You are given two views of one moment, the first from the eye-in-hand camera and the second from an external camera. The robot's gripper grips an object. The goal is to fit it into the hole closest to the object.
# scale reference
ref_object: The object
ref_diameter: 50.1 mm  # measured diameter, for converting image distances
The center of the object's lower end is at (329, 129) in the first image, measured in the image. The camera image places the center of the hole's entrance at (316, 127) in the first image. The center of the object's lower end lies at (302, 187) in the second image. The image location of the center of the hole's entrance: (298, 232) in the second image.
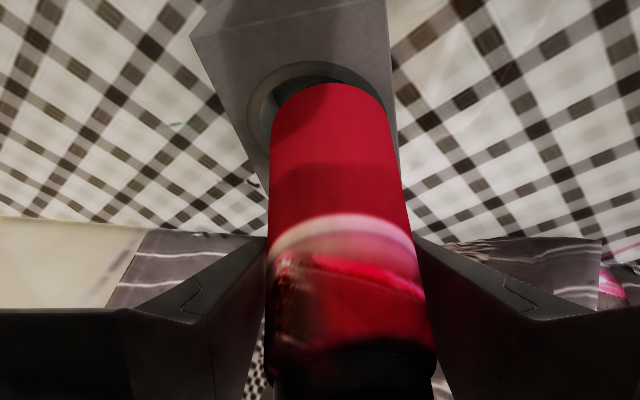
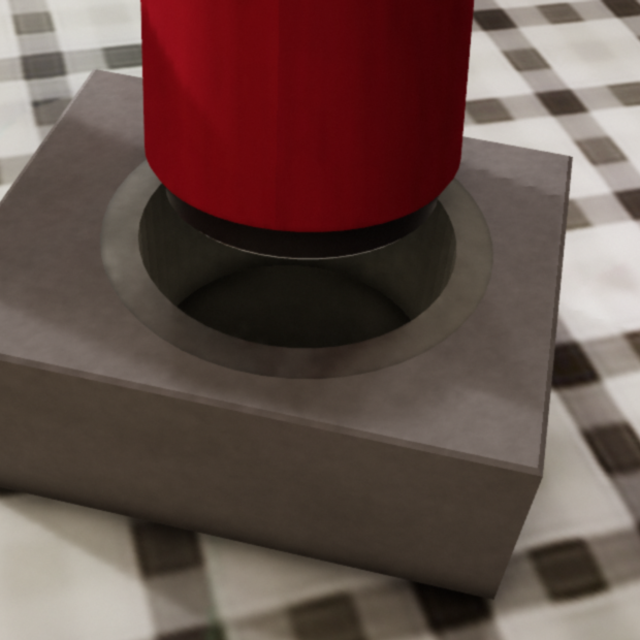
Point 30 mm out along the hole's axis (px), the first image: (308, 173)
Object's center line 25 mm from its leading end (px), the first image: (332, 163)
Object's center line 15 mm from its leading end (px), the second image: (304, 101)
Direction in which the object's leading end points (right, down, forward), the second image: [-0.04, 0.75, 0.66]
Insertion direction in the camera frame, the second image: [-0.06, 0.65, 0.76]
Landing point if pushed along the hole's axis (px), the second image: (301, 205)
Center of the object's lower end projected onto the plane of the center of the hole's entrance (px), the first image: (329, 123)
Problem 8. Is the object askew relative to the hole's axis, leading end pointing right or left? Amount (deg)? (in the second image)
1° right
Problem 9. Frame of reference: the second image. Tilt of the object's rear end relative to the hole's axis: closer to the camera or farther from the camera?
Farther
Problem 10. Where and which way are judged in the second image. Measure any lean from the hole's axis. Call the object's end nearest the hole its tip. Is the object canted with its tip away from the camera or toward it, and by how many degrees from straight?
Tip toward the camera, 8°
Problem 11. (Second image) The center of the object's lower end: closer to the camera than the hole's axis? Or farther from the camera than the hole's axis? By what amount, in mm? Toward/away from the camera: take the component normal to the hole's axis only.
6.8 mm farther
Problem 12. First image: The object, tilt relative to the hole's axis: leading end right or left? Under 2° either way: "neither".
Left
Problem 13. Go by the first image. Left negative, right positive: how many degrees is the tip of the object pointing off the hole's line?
-6°
